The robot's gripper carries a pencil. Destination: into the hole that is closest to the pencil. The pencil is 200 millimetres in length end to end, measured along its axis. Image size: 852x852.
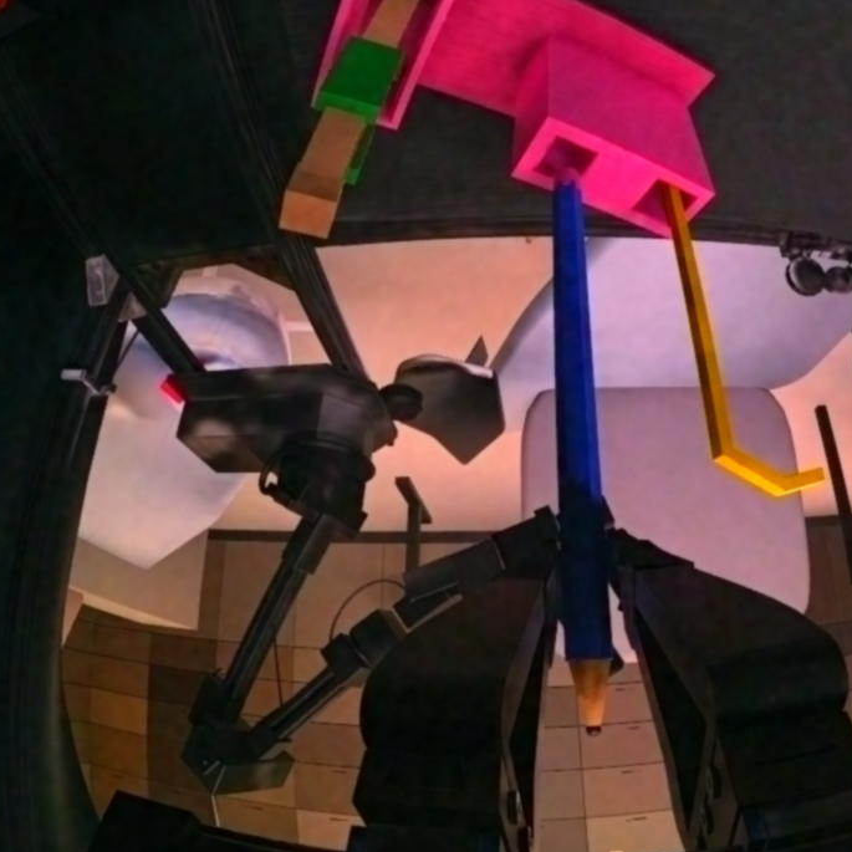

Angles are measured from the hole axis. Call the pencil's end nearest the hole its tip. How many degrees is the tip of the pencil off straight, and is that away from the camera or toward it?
4°, away from the camera

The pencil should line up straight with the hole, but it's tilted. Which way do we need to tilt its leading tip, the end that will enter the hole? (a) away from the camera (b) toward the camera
b

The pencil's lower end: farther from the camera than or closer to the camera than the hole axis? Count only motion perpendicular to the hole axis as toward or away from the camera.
Farther

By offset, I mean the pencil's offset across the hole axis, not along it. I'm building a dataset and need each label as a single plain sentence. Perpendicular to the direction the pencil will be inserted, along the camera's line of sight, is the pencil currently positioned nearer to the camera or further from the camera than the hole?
It is positioned further from the camera.

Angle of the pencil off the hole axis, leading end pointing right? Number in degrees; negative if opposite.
0

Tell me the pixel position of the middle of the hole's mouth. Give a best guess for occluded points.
x=565, y=161

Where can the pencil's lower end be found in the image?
x=566, y=176

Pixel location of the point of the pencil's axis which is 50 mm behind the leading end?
x=569, y=256

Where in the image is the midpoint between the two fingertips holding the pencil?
x=582, y=547

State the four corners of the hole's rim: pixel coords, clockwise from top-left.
x=555, y=135, x=598, y=153, x=574, y=185, x=532, y=170

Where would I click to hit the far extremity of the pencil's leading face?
x=566, y=186

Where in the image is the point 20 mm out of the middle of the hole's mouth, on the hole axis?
x=566, y=191

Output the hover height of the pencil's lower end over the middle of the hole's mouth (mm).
8 mm

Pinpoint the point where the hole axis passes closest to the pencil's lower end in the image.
x=565, y=172

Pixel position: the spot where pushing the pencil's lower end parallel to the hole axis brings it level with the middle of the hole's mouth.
x=565, y=165

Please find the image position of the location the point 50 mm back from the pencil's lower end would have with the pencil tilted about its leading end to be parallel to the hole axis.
x=570, y=262
